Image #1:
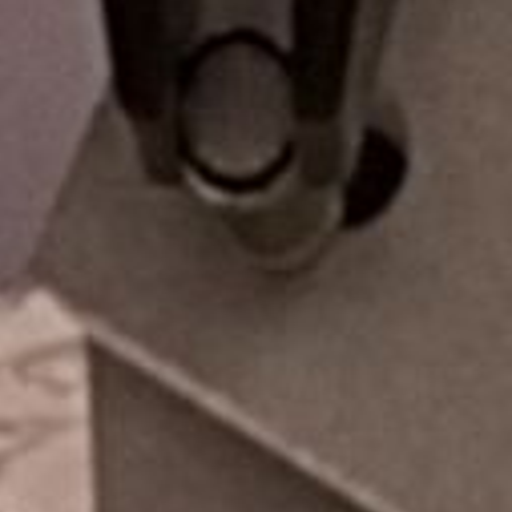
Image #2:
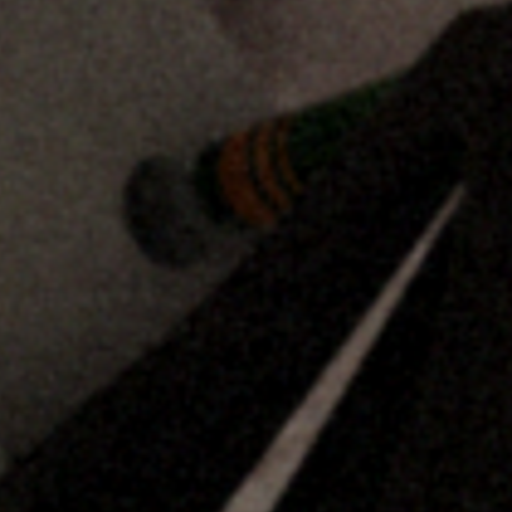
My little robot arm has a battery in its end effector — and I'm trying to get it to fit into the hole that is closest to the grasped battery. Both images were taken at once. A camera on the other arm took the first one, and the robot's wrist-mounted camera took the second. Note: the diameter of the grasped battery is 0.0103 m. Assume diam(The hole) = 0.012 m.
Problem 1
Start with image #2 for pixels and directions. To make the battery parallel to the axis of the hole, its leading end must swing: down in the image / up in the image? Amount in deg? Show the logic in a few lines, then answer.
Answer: Leading end at (221,189)
10 mm back along its center line: (288,166)
If it were straight, that would be at (287,164)
The difference has a component of 2.0 px down in the image
At about 10.02 px/mm, that's 2.0 / 10.02 = 0.2 mm
Its back end leans asin(0.2 / 10) = 1° that way, so its leading end points up in the image
So: Down, 1 deg
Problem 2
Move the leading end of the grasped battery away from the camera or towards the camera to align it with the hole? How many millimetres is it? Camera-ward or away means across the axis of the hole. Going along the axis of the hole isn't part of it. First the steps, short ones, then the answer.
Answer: Leading end at (221,189), hole at (169,212)
Gap along the axis ≈ 1.4 mm
Pushed straight in, it lands at (213,192)
Its miss has a component of 47.2 px away from the camera
Scale that way ≈ 7.03 px/mm
Offset = 47.2 / 7.03 = 6.7 mm
So: Towards, 6.7 mm
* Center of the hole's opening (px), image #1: (341,148)
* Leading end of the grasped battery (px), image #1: (285,210)
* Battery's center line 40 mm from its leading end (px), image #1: (240,116)
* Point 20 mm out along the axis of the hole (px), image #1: (332,101)
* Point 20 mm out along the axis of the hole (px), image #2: (306,160)
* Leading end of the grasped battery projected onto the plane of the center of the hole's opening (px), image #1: (286,213)
